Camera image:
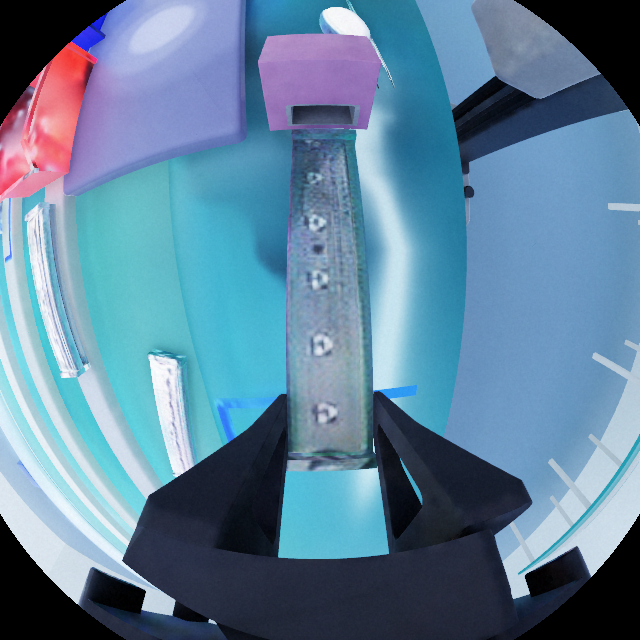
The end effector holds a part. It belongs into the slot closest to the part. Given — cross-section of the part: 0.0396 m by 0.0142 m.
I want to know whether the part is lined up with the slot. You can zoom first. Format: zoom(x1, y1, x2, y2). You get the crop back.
zoom(210, 60, 500, 350)
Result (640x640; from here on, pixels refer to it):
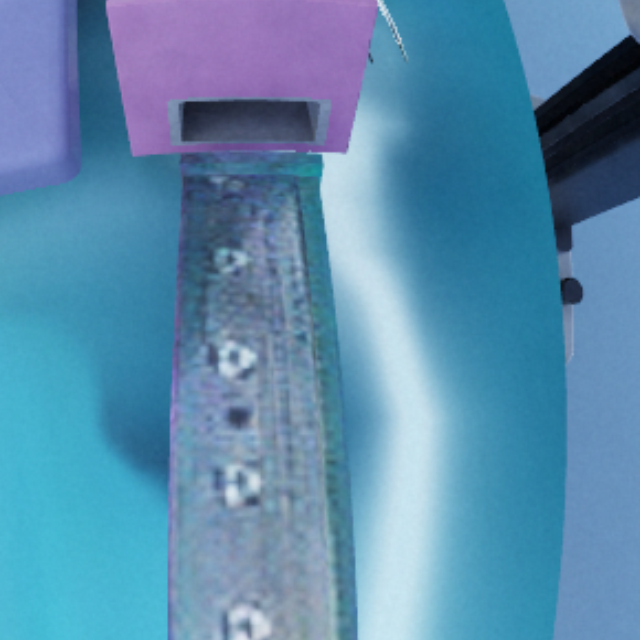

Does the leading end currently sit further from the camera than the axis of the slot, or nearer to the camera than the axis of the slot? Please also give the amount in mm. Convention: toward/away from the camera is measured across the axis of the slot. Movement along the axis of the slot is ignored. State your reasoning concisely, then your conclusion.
Leading end at [251, 167], slot at [249, 120]
Gap along the axis ≈ 21.1 mm
Pushed straight in, it lands at [248, 127]
Its miss has a component of 6.7 px further from the camera
Scale that way ≈ 2.39 px/mm
Offset = 6.7 / 2.39 = 2.8 mm
So: further, 2.8 mm

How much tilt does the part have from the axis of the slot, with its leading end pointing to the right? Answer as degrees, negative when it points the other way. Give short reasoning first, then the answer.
Leading end at [251, 167]
50 mm back along its center line: [255, 295]
If it were straight, that would be at [260, 296]
The difference has a component of 4.3 px to the left
At about 4.14 px/mm, that's 4.3 / 4.14 = 1.0 mm
Its back end leans asin(1.0 / 50) = 1° that way, so its leading end points to the right
So: 1

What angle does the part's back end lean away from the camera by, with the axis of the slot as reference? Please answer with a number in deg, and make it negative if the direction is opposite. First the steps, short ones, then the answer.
If it were straight, the part would be seen about 40° from end-on
It's seen about 40° from end-on
Its back end leans 40 - 40 = 0°
So: 0
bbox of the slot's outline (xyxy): [178, 102, 320, 142]
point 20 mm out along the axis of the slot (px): [252, 157]
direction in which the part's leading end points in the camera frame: [-0.01, -0.99, 0.16]
